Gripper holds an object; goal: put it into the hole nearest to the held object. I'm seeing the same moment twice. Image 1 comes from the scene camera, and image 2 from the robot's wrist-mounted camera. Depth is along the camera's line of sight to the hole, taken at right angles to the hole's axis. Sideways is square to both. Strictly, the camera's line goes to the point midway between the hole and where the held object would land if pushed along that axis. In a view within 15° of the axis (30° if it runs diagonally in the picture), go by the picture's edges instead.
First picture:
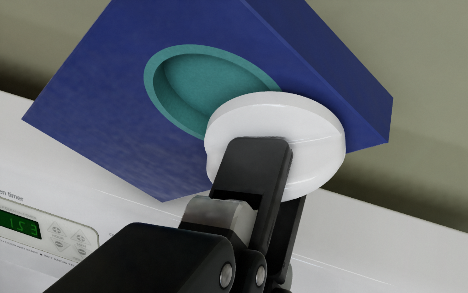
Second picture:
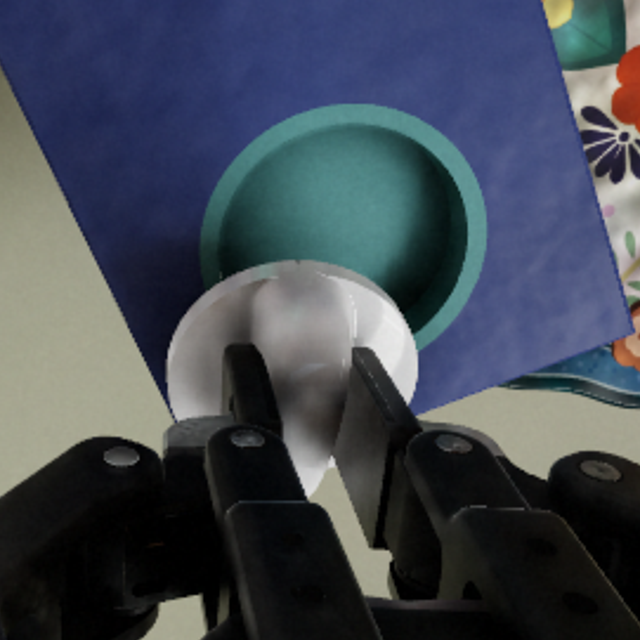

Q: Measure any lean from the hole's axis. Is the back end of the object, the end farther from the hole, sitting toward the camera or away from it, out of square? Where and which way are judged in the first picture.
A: Toward the camera
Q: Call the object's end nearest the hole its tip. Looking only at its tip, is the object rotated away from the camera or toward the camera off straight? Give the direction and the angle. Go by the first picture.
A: Away from the camera, 6°
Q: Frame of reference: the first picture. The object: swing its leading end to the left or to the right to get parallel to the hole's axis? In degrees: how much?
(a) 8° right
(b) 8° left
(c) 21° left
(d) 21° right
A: a
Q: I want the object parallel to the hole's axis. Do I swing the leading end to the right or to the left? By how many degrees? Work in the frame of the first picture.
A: right, 8°
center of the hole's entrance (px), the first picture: (215, 104)
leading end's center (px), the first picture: (274, 140)
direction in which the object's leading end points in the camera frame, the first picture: [0.13, -0.79, 0.60]
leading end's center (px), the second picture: (287, 366)
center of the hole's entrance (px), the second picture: (342, 248)
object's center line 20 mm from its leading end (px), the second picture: (303, 428)
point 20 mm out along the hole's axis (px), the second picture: (365, 278)
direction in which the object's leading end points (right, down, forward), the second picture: [0.01, -0.50, 0.87]
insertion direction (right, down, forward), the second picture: [0.02, -0.33, 0.94]
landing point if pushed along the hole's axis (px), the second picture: (281, 349)
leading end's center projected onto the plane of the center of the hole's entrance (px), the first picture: (279, 121)
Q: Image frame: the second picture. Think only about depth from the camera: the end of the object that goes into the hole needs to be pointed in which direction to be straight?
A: Away from the camera
